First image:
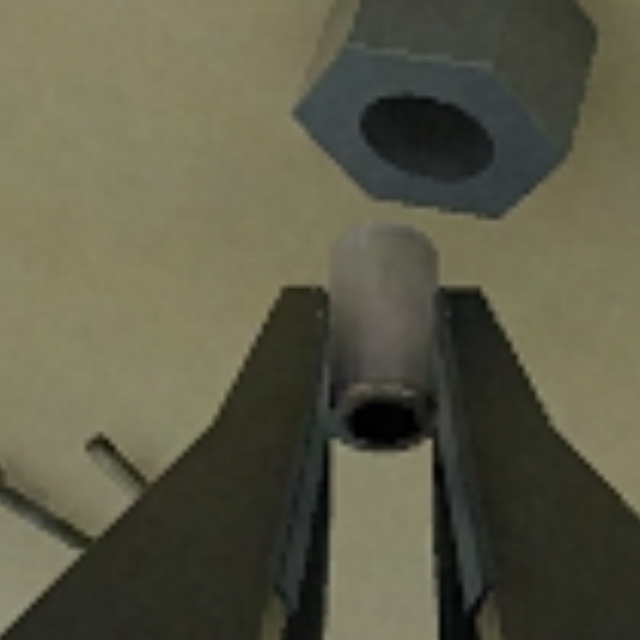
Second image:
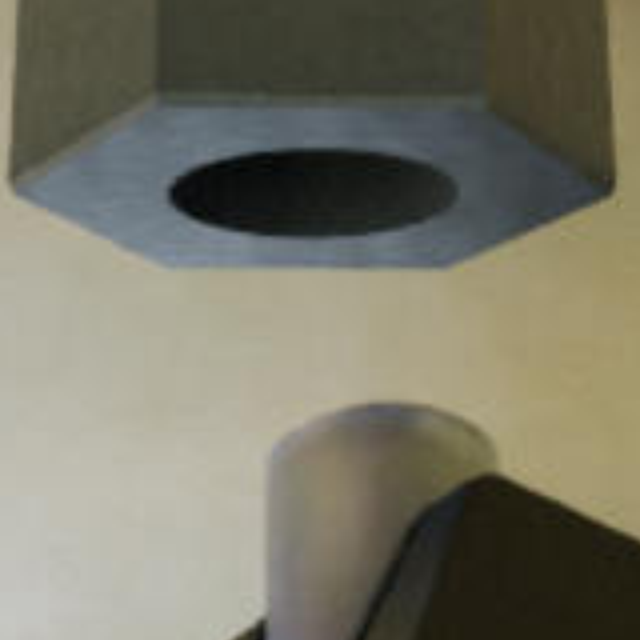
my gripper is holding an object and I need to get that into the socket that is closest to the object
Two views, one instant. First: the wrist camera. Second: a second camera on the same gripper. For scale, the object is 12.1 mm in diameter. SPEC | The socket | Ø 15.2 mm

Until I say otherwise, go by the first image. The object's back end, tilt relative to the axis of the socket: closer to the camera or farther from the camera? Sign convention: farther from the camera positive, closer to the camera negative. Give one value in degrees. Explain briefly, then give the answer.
If it were straight, the object would be seen about 59° from end-on
It's seen about 48° from end-on
Its back end leans 59 - 48 = 11° closer to the camera, so its leading end points farther from the camera
Answer: -11
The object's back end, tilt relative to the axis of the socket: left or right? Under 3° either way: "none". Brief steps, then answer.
Leading end at (383, 255)
20 mm back along its center line: (382, 402)
If it were straight, that would be at (332, 413)
The difference has a component of 43.7 px right
At about 9.83 px/mm, that's 43.7 / 9.83 = 4.4 mm
Its back end leans asin(4.4 / 20) = 13° that way, so its leading end points left
Answer: right
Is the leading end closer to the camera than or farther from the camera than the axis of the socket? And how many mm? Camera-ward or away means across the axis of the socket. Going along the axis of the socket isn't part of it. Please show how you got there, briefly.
The first image: leading end at (383, 255), socket at (426, 138)
The second image: leading end at (381, 457), socket at (313, 195)
Let g be the gap along the axis, d the offset away from the first image's camera, and s the offset to the right in the first image
s ≈ -0.7 mm
In the first image it looks 13.5 mm out along the axis: 0.81 g + 0.58 d = 13.5
In the second image it looks 3.5 mm across the axis (right is positive): 0.7 d + 0.72 s = 3.5
Solving: g = 12.6 mm, d = 5.7 mm
Answer: 5.7 mm farther
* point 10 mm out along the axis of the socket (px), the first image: (403, 211)
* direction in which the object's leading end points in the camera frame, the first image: [0.00, -0.69, 0.72]
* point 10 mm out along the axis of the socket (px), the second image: (313, 386)
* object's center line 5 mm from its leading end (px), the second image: (385, 546)
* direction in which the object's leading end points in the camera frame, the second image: [-0.04, -0.70, 0.71]
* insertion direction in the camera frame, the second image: [-0.01, -0.88, 0.47]
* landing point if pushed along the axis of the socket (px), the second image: (378, 221)
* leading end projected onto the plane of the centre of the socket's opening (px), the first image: (411, 164)
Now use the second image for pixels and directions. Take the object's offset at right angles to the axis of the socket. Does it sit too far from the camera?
Yes.
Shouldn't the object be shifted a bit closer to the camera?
Yes
